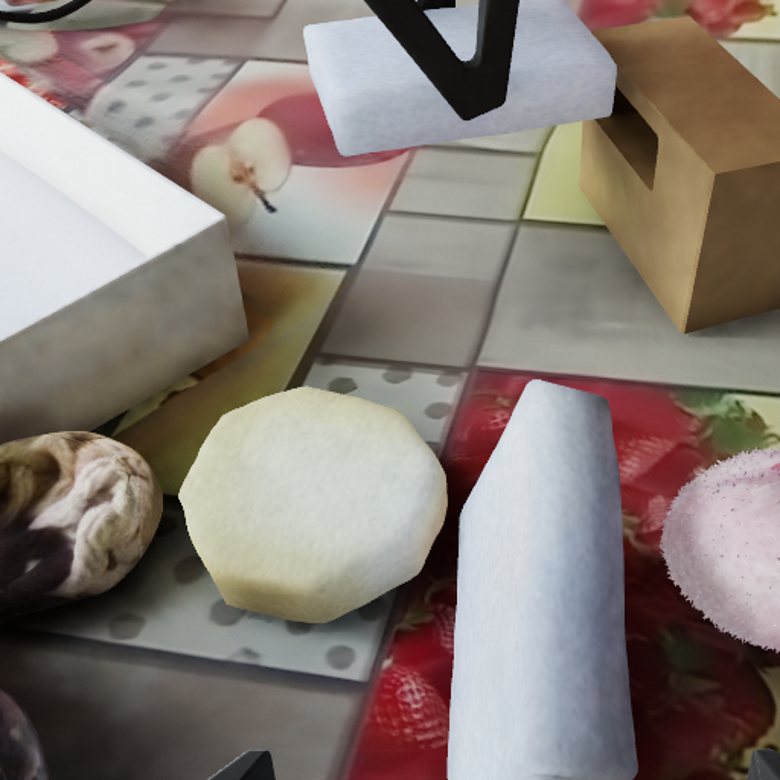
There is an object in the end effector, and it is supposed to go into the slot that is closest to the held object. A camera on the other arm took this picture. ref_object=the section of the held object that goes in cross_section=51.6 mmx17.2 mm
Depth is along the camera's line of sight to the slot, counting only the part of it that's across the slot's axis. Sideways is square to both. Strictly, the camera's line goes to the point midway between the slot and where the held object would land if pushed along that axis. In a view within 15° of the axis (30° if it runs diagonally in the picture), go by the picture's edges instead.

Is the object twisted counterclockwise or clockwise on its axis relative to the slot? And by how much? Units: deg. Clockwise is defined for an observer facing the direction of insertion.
2.1° clockwise

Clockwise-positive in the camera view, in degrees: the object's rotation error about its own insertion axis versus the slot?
2.1°

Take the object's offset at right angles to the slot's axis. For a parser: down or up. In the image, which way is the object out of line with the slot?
up

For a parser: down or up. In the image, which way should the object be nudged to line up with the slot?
down

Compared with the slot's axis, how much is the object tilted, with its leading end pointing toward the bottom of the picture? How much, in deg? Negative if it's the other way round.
1.2

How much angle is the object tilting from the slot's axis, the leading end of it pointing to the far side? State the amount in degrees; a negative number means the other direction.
0.3

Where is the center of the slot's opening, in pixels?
(623, 126)

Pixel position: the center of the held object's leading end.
(588, 53)

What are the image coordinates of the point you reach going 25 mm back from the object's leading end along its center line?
(517, 63)

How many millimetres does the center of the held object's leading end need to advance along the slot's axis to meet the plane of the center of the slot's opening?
6 mm

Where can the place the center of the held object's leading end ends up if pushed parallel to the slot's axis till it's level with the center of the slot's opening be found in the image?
(605, 51)

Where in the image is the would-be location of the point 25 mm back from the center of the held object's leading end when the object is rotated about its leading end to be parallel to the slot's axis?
(517, 65)
